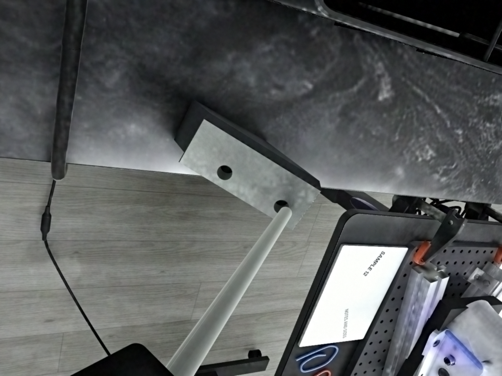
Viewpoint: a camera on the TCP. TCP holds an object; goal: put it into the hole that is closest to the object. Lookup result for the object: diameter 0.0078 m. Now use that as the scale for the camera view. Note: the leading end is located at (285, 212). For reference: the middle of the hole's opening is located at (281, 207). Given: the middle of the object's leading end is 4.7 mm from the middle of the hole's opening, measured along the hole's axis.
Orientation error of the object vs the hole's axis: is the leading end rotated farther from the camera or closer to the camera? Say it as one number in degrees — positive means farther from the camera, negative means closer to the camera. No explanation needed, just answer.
6
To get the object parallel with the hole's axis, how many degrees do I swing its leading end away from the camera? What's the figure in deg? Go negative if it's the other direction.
-6
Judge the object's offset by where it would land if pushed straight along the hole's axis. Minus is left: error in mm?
3 mm
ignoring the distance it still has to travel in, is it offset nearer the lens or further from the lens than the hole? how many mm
further from the lens, 2 mm
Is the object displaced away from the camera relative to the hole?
Yes
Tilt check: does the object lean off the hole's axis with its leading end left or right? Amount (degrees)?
Right, 11°
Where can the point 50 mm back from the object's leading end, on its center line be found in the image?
(266, 241)
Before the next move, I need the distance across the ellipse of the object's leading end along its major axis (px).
13 px
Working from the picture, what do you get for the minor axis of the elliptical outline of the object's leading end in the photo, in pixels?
12 px
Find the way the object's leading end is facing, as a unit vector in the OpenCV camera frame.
[0.27, -0.23, 0.94]
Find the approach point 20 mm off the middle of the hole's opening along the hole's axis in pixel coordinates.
(280, 220)
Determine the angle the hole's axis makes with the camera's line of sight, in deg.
23°
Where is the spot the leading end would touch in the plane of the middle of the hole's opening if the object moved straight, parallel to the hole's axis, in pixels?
(285, 209)
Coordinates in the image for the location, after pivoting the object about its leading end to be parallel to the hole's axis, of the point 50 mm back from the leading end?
(284, 252)
